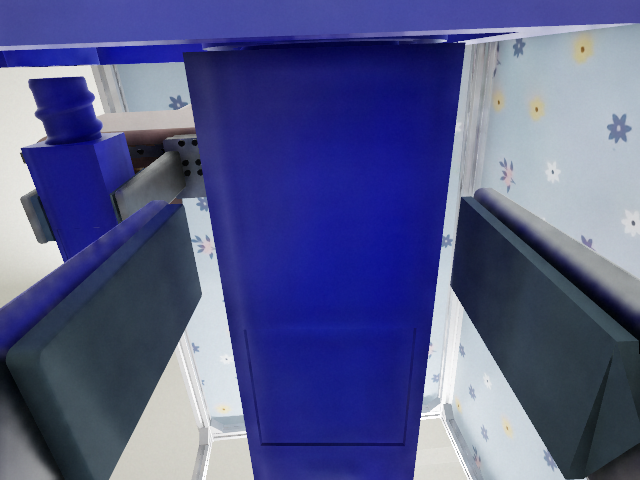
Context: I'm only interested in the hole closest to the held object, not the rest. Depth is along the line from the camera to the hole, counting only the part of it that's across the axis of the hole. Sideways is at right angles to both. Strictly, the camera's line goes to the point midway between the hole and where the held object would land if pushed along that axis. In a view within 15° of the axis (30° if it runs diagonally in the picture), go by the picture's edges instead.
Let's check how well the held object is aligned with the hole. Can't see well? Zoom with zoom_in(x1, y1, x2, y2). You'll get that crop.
zoom_in(0, 10, 240, 250)
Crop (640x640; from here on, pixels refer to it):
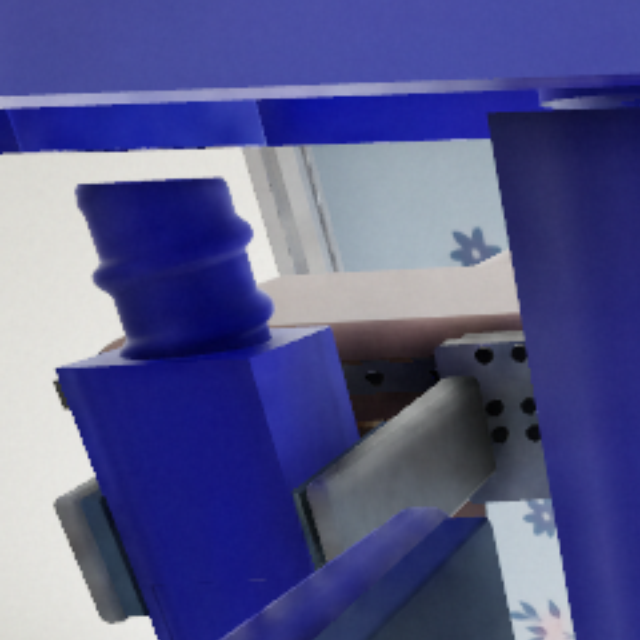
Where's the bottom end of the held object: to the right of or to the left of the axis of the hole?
left
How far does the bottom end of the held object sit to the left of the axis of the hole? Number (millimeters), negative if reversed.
1.1
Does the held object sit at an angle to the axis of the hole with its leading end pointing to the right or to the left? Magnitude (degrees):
left, 0.6°
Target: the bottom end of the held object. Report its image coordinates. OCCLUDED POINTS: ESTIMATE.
(151, 180)
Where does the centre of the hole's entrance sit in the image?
(150, 148)
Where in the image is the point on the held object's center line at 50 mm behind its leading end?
(246, 485)
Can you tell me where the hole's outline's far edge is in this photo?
(150, 149)
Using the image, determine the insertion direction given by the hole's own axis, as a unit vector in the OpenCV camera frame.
[-0.03, -0.90, -0.43]
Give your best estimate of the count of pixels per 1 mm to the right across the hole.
7.5
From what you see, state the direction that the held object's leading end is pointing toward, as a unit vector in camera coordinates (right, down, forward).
[-0.04, -0.90, -0.43]
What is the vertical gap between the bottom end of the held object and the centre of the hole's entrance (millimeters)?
4.5 mm
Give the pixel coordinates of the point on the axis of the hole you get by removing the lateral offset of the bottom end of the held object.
(159, 179)
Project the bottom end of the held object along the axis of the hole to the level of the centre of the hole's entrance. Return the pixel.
(141, 149)
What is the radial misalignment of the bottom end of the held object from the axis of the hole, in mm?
1.8 mm
